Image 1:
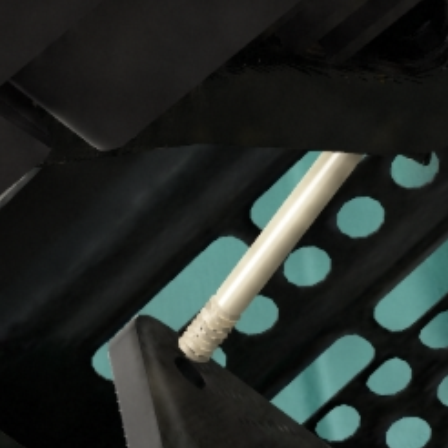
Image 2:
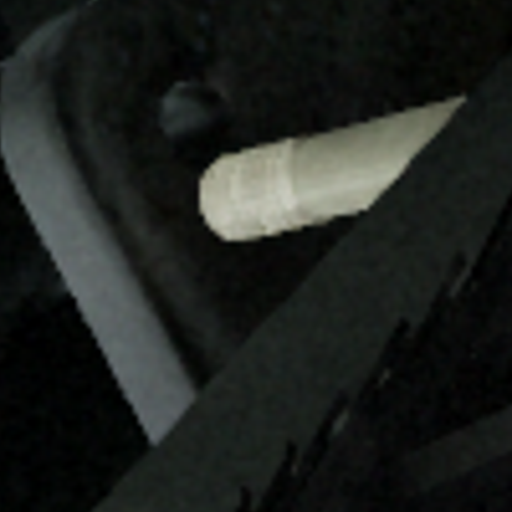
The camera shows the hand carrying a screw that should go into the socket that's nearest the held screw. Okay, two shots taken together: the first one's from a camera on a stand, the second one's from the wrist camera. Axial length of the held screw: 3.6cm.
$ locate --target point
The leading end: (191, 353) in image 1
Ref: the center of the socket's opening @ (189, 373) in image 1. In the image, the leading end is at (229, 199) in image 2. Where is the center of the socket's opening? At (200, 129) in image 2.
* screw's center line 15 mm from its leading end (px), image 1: (277, 240)
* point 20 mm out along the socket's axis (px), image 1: (337, 236)
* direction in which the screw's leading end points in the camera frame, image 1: [-0.52, 0.71, 0.48]
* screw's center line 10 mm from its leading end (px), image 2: (370, 164)
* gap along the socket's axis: 2.8 mm
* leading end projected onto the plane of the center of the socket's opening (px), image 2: (186, 220)
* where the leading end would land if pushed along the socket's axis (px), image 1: (170, 372)
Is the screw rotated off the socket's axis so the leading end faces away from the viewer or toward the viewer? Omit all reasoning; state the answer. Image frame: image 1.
away
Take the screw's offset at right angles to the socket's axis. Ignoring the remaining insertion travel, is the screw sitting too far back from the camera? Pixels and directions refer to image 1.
No.
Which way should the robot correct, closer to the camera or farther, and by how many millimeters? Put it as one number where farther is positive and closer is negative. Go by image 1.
+4.2 mm
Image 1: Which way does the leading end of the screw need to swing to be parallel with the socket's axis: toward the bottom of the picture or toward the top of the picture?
up
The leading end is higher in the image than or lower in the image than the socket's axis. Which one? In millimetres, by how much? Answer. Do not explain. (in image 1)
1.3 mm higher
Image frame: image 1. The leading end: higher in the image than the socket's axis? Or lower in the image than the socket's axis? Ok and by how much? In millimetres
1.3 mm higher
